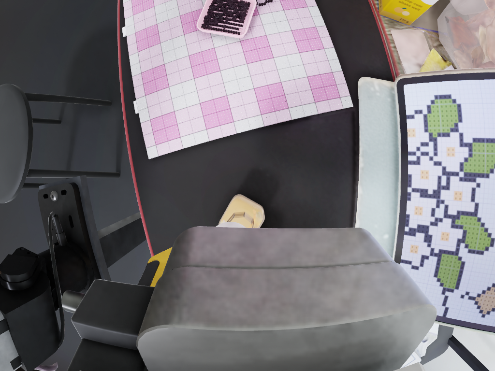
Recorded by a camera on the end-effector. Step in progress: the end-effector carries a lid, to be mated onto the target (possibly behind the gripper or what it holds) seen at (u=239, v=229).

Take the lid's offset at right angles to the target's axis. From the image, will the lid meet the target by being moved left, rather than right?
No

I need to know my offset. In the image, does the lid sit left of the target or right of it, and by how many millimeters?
Left of it, 3.9 mm

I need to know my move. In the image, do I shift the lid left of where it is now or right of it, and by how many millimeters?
Right of it, 3.9 mm
